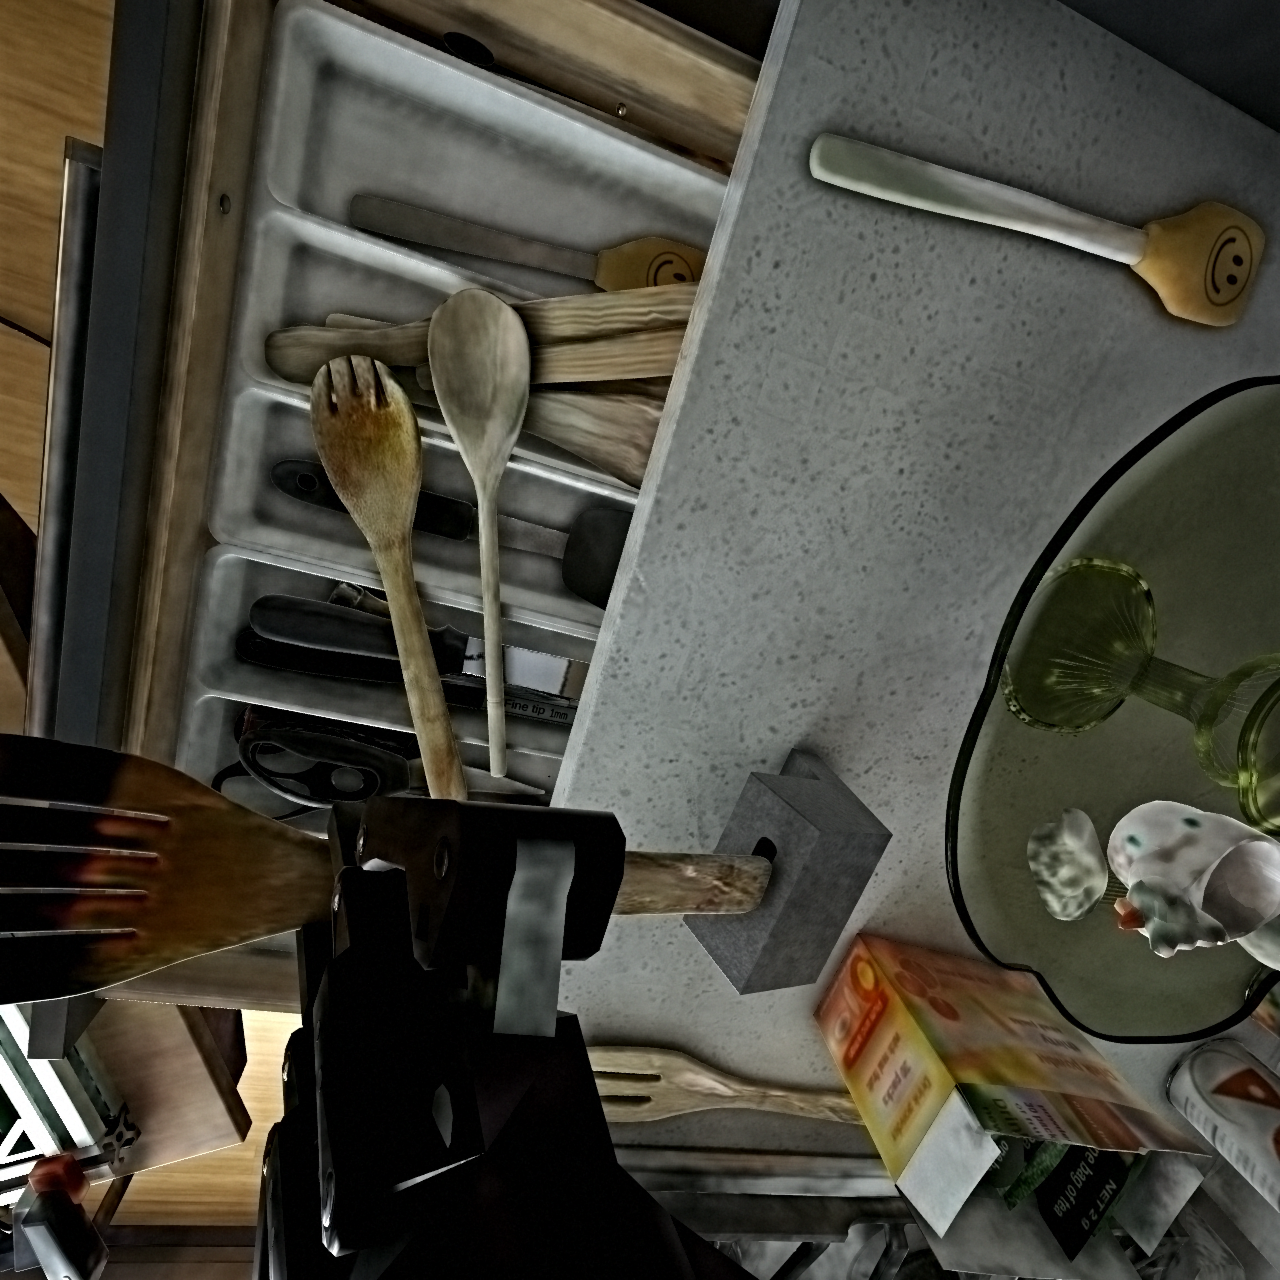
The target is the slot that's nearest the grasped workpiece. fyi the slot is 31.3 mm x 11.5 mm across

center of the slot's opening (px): [756, 869]
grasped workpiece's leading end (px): [764, 884]
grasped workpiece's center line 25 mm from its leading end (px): [723, 884]
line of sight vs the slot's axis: 42 deg
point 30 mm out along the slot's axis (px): [706, 869]
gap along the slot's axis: 2.2 mm
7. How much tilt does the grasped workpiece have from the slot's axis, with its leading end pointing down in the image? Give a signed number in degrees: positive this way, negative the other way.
1
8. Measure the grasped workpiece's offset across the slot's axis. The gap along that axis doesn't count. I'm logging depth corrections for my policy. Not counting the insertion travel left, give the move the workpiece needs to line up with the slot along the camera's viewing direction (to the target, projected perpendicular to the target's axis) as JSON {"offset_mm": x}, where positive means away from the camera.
{"offset_mm": 6.4}
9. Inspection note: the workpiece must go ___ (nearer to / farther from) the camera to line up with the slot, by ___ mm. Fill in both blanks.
Farther from, 6.4 mm
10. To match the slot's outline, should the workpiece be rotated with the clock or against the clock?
with
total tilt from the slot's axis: 1 deg
